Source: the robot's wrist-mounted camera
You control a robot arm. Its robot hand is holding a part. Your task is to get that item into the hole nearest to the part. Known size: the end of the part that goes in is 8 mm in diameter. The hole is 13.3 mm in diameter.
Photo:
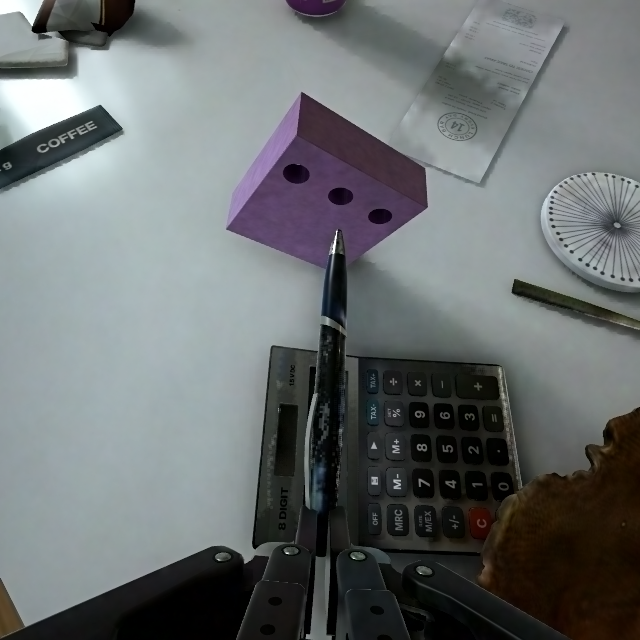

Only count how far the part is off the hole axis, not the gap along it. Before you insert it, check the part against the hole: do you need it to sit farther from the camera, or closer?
Farther
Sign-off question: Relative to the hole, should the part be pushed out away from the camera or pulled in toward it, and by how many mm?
Out away from the camera, 6.2 mm
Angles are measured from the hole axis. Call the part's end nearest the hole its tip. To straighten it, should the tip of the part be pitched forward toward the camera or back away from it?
The tip should be pitched back away from the camera.
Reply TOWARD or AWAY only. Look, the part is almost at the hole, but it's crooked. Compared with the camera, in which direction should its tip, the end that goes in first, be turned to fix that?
AWAY
